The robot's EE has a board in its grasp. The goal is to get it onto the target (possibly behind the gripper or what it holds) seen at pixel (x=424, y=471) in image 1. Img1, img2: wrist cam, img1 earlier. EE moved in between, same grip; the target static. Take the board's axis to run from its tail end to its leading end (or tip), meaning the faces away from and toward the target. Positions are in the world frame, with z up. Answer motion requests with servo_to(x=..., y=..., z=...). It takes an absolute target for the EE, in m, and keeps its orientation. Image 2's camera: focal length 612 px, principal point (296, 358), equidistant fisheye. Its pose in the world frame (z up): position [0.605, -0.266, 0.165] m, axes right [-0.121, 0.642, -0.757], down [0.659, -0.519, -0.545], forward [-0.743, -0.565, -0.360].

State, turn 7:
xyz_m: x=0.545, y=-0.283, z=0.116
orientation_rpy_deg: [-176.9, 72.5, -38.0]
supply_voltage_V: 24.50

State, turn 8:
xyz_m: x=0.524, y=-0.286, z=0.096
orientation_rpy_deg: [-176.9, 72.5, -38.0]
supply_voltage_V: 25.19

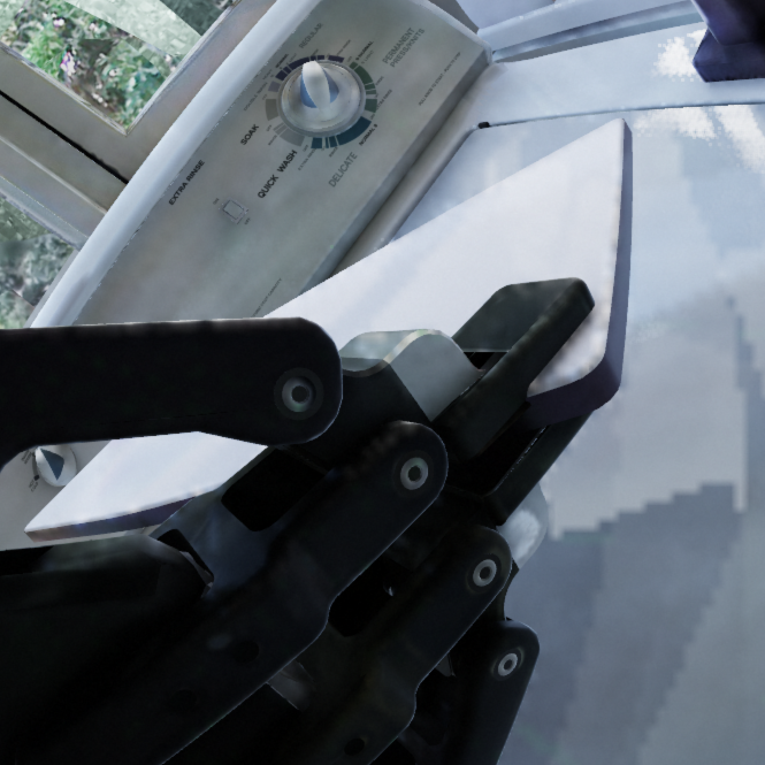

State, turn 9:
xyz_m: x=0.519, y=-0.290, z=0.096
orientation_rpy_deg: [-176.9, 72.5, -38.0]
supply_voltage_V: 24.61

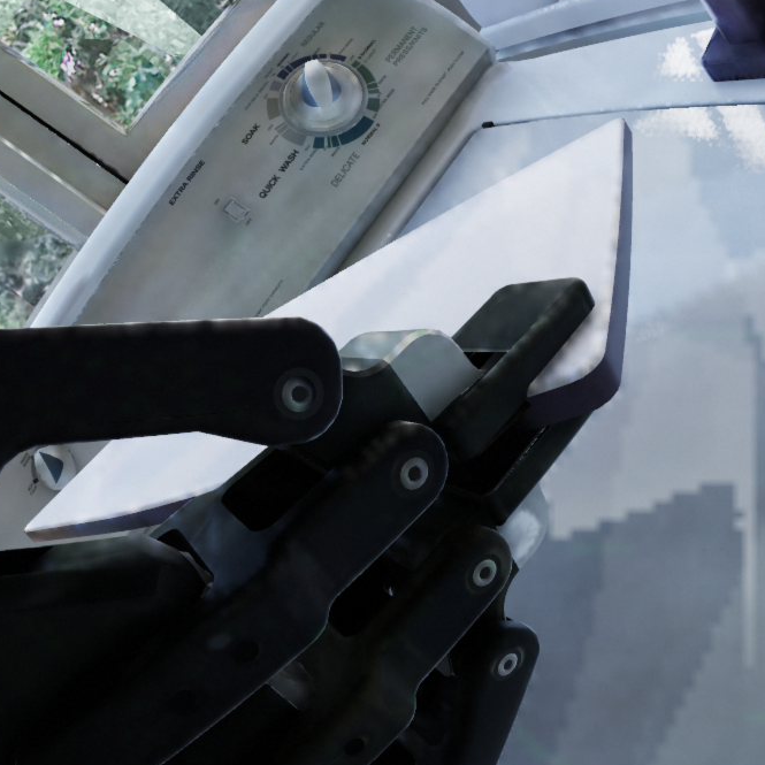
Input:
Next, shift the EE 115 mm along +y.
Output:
servo_to(x=0.519, y=-0.175, z=0.096)

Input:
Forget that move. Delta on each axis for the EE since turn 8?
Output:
x=-0.005, y=-0.004, z=0.000
